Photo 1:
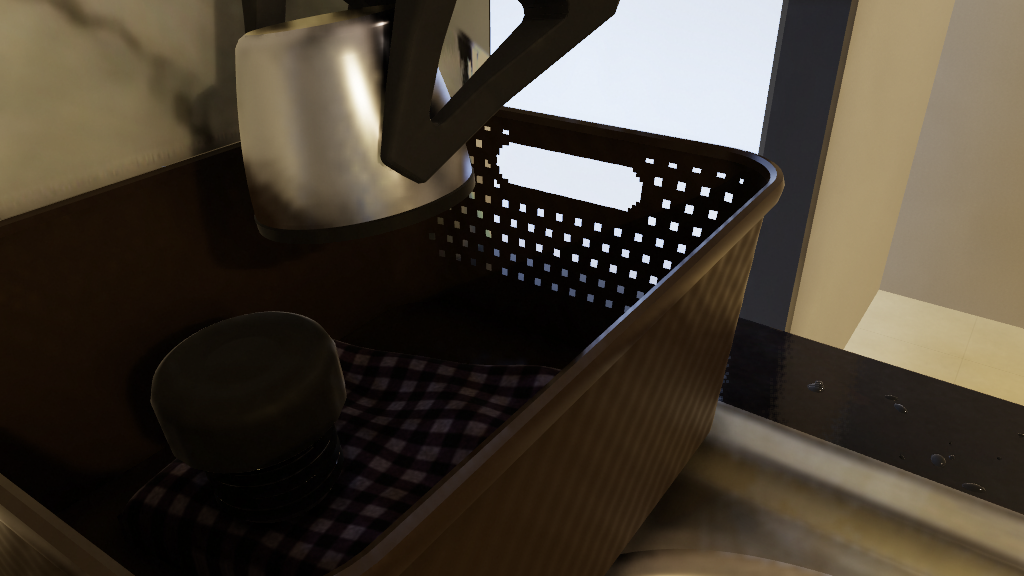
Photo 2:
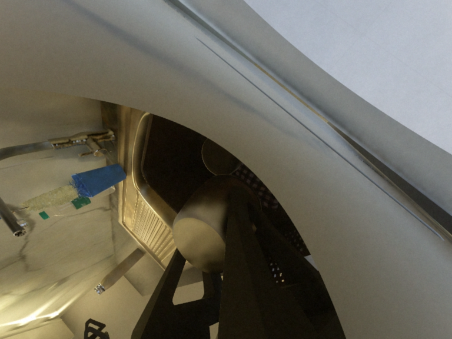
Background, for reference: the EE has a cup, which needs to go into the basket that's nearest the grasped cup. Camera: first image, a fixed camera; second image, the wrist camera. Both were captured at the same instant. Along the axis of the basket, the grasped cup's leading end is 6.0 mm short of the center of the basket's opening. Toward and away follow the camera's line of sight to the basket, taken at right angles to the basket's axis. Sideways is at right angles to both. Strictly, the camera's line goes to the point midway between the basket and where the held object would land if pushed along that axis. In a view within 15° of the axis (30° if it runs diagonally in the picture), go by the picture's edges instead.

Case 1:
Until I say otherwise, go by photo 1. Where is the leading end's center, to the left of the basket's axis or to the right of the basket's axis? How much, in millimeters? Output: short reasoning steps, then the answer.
Leading end at (368, 202), basket at (367, 224)
Gap along the axis ≈ 6.0 mm
Pushed straight in, it lands at (370, 220)
Its miss has a component of 3.3 px to the right
Scale that way ≈ 3.37 px/mm
Offset = 3.3 / 3.37 = 1.0 mm
Answer: 1.0 mm right
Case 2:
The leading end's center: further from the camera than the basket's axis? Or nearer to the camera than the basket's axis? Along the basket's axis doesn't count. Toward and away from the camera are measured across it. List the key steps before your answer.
Photo 1: leading end at (368, 202), basket at (367, 224)
Photo 2: leading end at (228, 204), basket at (228, 200)
Let g be the gap along the axis, d the offset away from photo 1's camera, and s the offset to the right in photo 1
s ≈ 1.0 mm
In photo 1 it looks 6.7 mm out along the axis: 0.91 g + 0.41 d = 6.7
In photo 2 it looks 2.8 mm across the axis (right is positive): 0.77 d + 0.63 s = 2.8
Solving: g = 6.1 mm, d = 2.8 mm
Answer: further
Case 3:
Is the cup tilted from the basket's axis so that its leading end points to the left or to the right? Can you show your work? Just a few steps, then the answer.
Leading end at (368, 202)
50 mm back along its center line: (326, 29)
If it were straight, that would be at (352, 29)
The difference has a component of 26.3 px to the left
At about 3.77 px/mm, that's 26.3 / 3.77 = 7.0 mm
Its back end leans asin(7.0 / 50) = 8° that way, so its leading end points to the right
Answer: right
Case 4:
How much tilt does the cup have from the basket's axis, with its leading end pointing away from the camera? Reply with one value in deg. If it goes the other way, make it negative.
-6
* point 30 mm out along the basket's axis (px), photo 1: (358, 127)
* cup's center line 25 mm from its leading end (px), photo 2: (217, 220)
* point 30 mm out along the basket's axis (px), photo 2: (213, 220)
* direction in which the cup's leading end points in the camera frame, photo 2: [0.39, -0.28, 0.88]
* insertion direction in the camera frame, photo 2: [0.46, -0.41, 0.79]
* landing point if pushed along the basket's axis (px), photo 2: (231, 201)
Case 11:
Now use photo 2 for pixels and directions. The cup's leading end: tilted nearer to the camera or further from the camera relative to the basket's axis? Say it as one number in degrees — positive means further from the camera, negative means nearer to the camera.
10
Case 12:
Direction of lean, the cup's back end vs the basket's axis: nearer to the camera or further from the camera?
nearer
